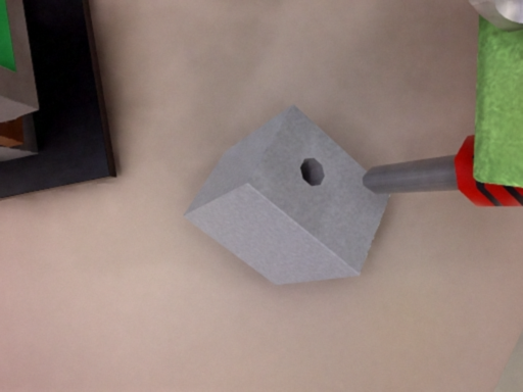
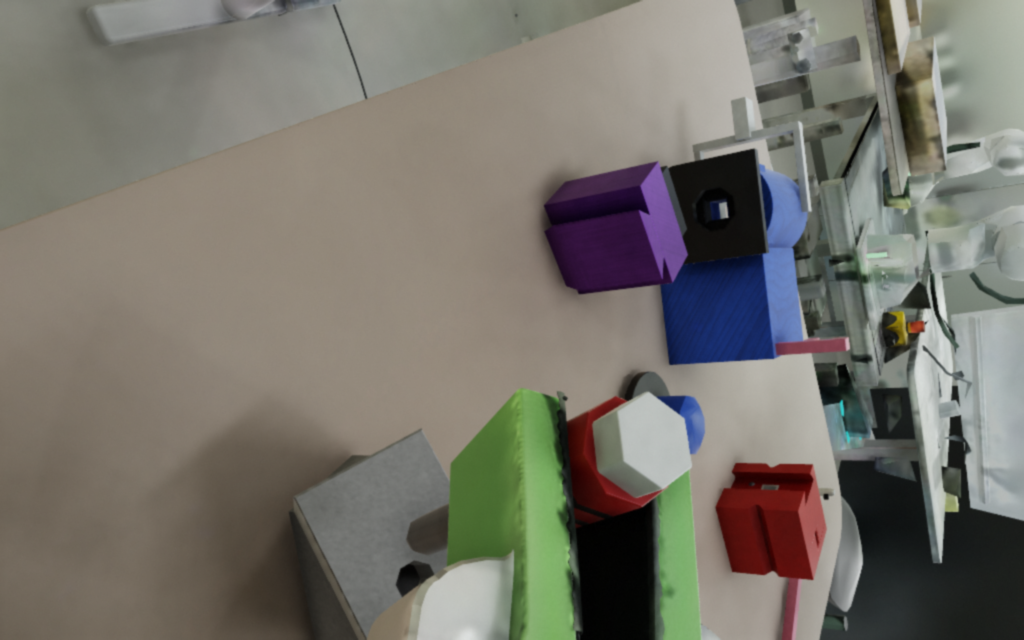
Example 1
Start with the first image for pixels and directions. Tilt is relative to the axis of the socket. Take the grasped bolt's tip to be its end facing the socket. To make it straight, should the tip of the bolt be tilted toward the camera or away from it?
The tip should be tilted 14° toward the camera.
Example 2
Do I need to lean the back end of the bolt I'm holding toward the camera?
No.
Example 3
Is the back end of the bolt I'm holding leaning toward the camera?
Yes.
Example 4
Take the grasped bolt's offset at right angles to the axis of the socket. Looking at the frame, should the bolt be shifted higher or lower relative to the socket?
Higher
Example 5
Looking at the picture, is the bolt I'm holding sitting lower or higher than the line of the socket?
lower
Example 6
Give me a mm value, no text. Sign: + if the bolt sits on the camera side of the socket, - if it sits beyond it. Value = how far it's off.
-3.5
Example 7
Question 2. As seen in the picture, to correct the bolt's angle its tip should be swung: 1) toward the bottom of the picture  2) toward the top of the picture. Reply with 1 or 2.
1
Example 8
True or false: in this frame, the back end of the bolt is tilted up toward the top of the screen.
False
